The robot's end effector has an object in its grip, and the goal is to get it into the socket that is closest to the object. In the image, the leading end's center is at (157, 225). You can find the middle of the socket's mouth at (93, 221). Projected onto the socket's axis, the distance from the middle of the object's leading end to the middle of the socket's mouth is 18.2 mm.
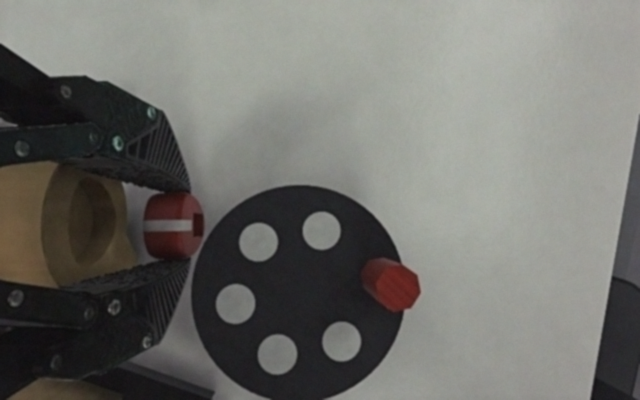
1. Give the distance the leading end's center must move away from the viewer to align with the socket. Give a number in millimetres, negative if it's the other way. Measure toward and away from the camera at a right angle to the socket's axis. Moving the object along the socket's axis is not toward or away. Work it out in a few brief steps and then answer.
Leading end at (157, 225), socket at (93, 221)
Gap along the axis ≈ 18.2 mm
Pushed straight in, it lands at (120, 225)
Its miss has a component of 27.2 px away from the viewer
Scale that way ≈ 1.09 px/mm
Offset = 27.2 / 1.09 = 25.0 mm
Answer: -25.0
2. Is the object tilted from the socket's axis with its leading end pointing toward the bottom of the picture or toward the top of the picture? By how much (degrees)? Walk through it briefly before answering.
Leading end at (157, 225)
10 mm back along its center line: (177, 225)
If it were straight, that would be at (178, 225)
The difference has a component of 0.4 px toward the top of the picture
At about 1.99 px/mm, that's 0.4 / 1.99 = 0.2 mm
Its tail end leans asin(0.2 / 10) = 1° that way, so its leading end points toward the bottom of the picture
Answer: 1° down
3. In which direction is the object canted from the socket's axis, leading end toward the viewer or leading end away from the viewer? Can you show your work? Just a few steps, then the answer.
Leading end at (157, 225)
10 mm back along its center line: (177, 225)
If it were straight, that would be at (178, 225)
The difference has a component of 0.7 px toward the viewer
At about 0.65 px/mm, that's 0.7 / 0.65 = 1.1 mm
Its tail end leans asin(1.1 / 10) = 6° that way, so its leading end points away from the viewer
Answer: Away
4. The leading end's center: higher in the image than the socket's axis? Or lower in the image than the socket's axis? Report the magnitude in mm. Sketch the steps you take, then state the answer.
Leading end at (157, 225), socket at (93, 221)
Gap along the axis ≈ 18.2 mm
Pushed straight in, it lands at (120, 225)
Its miss has a component of 4.2 px toward the bottom of the picture
Scale that way ≈ 2.14 px/mm
Offset = 4.2 / 2.14 = 2.0 mm
Answer: 2.0 mm lower
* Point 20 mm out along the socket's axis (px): (140, 221)
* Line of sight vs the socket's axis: 62°
